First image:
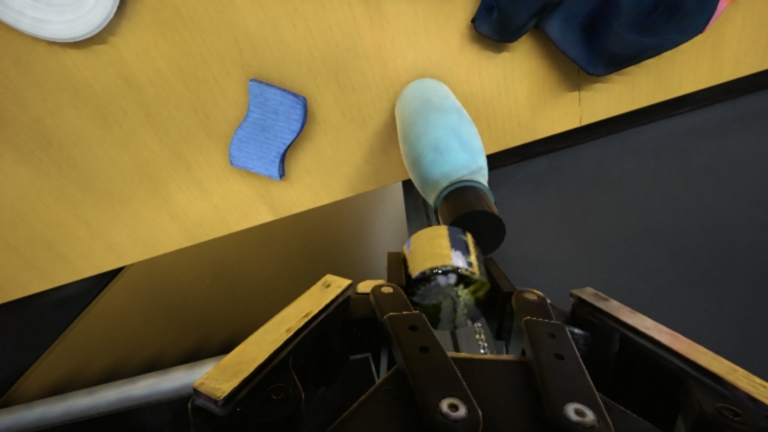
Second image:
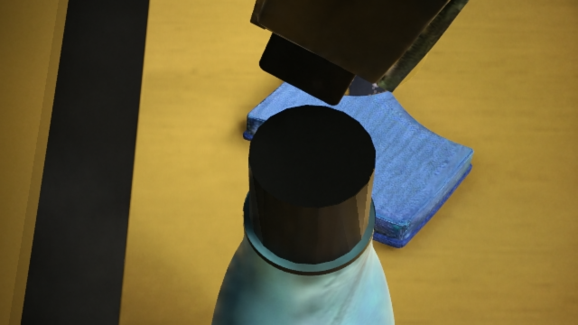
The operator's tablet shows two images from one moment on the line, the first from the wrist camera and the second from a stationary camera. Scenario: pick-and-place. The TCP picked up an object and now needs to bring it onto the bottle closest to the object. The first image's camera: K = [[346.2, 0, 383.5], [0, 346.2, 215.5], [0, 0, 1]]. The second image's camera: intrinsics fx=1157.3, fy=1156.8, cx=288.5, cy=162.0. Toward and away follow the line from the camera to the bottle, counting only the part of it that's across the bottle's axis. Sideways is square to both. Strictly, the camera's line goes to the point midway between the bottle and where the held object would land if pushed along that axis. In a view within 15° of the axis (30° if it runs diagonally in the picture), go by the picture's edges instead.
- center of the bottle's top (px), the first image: (475, 236)
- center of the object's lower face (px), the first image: (440, 256)
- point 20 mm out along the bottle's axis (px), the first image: (484, 259)
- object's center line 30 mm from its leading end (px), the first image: (446, 303)
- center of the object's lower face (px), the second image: (353, 41)
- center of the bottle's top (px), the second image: (312, 154)
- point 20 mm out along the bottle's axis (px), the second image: (314, 107)
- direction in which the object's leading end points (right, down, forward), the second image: [0.00, 0.63, 0.78]
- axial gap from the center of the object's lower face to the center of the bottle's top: 2.2 cm
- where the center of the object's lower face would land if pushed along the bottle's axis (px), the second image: (348, 93)
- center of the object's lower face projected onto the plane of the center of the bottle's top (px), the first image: (434, 231)
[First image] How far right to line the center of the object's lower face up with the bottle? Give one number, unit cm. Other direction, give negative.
+2.0
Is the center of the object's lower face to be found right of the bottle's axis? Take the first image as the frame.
no
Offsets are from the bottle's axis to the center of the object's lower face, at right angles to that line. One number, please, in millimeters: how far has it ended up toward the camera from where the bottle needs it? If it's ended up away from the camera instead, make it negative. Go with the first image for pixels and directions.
+11 mm
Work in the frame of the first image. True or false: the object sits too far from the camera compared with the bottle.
False
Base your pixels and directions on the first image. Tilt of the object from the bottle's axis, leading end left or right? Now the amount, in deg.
right, 4 deg
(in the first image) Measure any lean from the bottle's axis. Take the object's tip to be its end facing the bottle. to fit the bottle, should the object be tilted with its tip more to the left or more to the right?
left
